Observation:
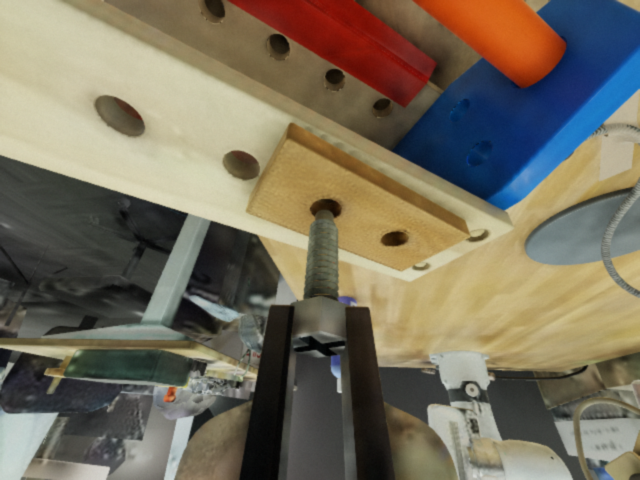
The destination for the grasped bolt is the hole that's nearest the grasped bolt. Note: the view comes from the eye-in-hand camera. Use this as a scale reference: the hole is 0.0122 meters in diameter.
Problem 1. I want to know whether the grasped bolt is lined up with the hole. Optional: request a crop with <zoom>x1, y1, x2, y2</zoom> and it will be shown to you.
<zoom>250, 170, 390, 310</zoom>
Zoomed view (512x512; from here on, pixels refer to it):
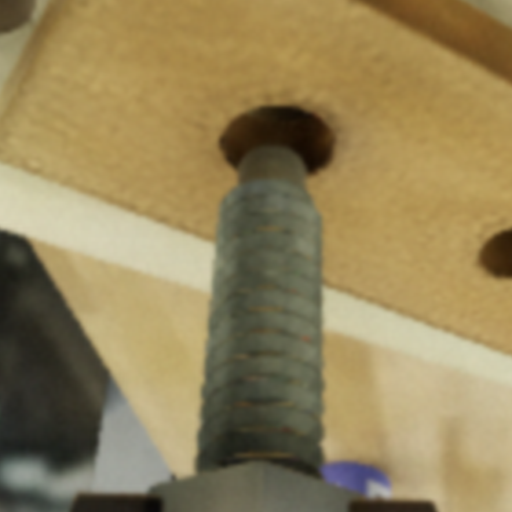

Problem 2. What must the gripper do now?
Swing the grasped bolt's back end 7° away from the camera, pivoting on its leading end. Shift the grasped bolt 0.6 mm right and 1.8 mm towards the camera. Then slide it straight in.
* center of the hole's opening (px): (278, 146)
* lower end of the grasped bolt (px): (272, 167)
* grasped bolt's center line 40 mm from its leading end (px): (258, 506)
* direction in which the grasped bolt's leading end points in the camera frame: [0.04, -0.75, 0.66]
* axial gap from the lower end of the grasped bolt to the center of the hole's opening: 1.5 mm
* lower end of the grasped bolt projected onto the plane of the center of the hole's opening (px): (272, 156)
